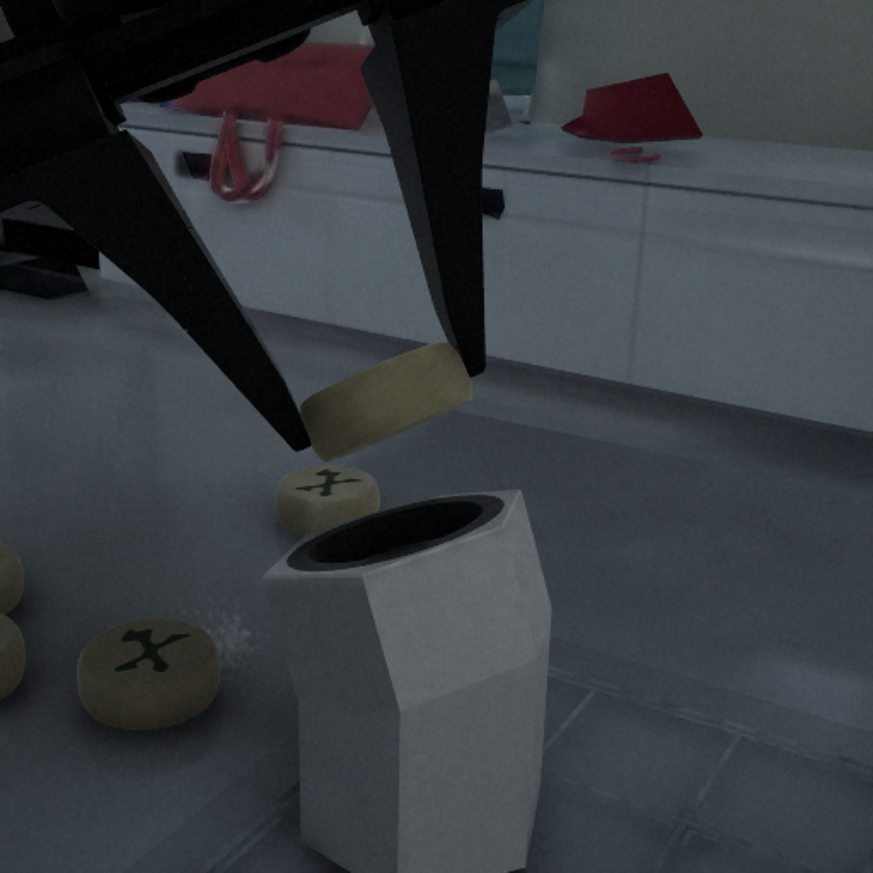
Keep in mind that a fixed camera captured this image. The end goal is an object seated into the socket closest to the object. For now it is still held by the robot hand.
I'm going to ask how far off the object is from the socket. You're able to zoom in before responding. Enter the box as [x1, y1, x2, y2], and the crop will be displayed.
[190, 230, 650, 690]
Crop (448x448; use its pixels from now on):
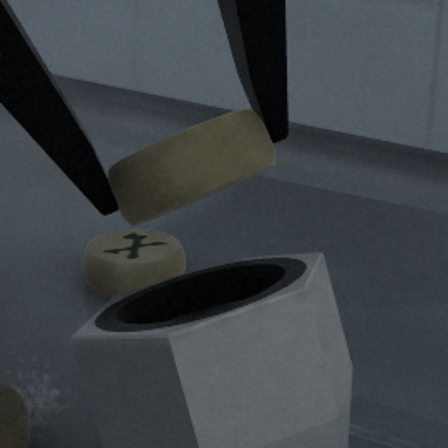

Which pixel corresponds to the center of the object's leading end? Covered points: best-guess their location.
(204, 195)

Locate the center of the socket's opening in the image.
(200, 292)

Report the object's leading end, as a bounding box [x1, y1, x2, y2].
[129, 163, 278, 227]

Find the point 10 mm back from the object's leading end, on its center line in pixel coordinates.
(185, 153)

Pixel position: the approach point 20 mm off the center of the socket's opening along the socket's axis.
(176, 204)

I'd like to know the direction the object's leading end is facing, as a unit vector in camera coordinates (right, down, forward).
[0.40, 0.92, -0.02]

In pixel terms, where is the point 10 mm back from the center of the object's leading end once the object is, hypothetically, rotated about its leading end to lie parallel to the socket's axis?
(192, 151)

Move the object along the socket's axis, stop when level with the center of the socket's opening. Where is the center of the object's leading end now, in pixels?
(227, 282)

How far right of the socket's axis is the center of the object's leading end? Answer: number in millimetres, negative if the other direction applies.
6.2

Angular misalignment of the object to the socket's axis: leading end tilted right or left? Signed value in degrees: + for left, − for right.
-8

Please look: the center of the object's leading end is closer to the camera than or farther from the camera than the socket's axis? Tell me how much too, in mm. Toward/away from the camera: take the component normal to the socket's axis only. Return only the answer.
Farther, 2.8 mm

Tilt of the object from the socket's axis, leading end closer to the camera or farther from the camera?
Closer

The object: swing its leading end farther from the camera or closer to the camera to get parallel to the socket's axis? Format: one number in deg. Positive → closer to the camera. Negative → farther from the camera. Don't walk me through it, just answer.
-10
